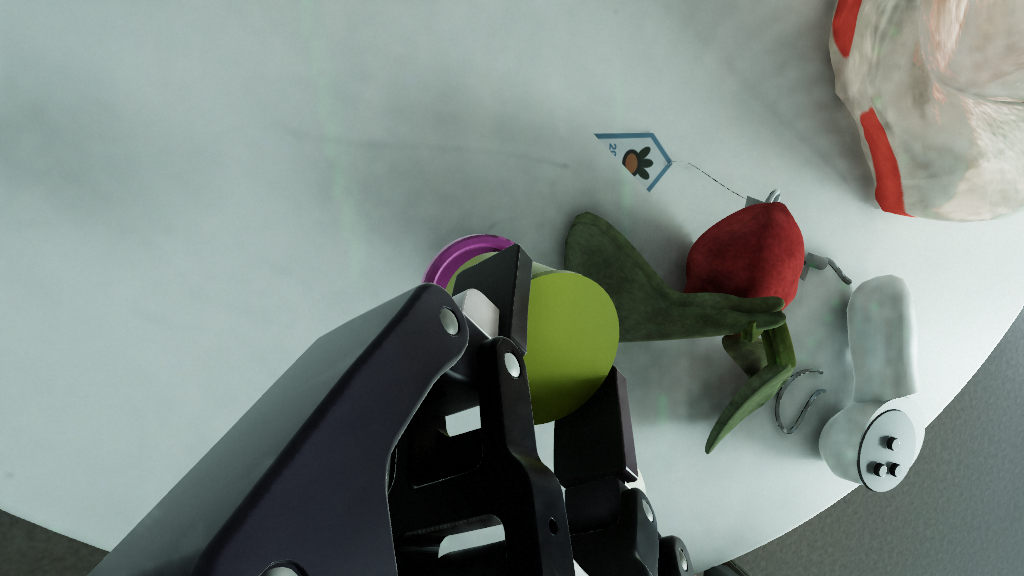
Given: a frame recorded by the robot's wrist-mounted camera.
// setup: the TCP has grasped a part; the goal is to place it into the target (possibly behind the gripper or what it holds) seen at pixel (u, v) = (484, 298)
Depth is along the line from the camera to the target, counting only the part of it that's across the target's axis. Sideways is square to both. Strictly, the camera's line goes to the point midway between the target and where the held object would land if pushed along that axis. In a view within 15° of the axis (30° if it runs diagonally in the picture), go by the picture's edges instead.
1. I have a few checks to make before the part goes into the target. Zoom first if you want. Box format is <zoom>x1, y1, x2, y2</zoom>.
<zoom>360, 180, 580, 400</zoom>
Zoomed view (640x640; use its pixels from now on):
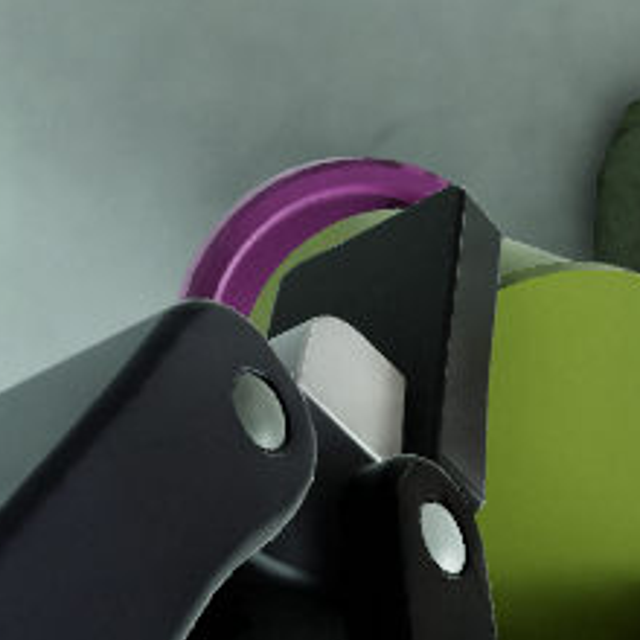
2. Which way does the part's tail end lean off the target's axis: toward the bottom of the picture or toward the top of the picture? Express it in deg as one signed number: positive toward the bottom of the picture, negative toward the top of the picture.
6
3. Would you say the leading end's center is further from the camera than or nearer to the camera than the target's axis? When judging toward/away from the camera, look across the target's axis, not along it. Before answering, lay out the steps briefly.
Leading end at (377, 349), target at (362, 345)
Gap along the axis ≈ 12.3 mm
Pushed straight in, it lands at (345, 333)
Its miss has a component of 20.9 px nearer to the camera
Scale that way ≈ 6.93 px/mm
Offset = 20.9 / 6.93 = 3.0 mm
So: nearer
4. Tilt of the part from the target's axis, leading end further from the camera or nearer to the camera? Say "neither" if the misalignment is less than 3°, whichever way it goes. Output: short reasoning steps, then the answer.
If it were straight, the part would be seen about 23° from end-on
It's seen about 30° from end-on
Its tail end leans 30 - 23 = 7° further from the camera, so its leading end points nearer to the camera
So: nearer
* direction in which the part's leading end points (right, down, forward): [-0.41, -0.30, 0.86]
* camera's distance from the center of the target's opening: 20.2 cm
